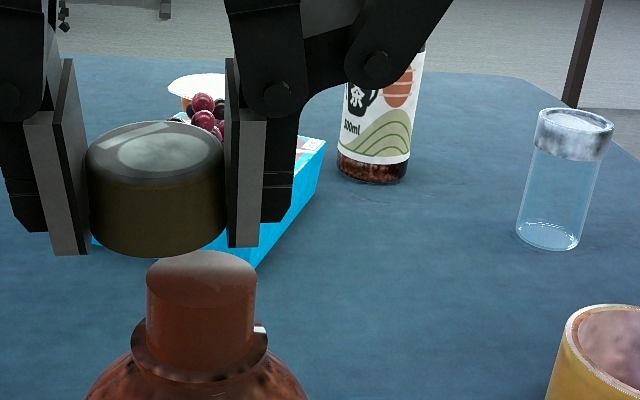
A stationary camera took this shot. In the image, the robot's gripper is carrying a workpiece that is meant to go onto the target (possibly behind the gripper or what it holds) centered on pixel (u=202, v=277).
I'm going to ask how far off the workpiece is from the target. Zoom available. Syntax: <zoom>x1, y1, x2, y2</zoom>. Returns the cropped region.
<zoom>60, 90, 370, 400</zoom>
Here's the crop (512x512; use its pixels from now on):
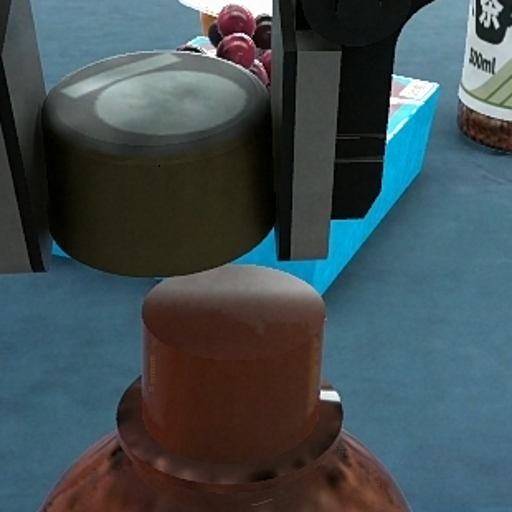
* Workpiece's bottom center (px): (165, 212)
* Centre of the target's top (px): (235, 308)
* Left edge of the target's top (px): (140, 309)
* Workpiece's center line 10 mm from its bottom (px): (160, 149)
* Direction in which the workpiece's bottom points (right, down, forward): [-0.05, 0.85, 0.53]
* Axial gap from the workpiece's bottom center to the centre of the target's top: 11.1 mm
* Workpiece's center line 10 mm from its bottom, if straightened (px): (165, 145)
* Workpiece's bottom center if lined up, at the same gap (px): (237, 237)
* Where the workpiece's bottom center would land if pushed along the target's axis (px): (165, 282)

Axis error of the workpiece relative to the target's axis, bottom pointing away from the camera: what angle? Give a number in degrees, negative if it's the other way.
6

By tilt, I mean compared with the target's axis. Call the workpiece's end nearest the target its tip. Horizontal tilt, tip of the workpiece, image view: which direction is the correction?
Left

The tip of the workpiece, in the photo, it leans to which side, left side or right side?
right

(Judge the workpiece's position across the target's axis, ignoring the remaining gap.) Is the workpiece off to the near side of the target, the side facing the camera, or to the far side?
far

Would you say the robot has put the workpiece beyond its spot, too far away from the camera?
Yes
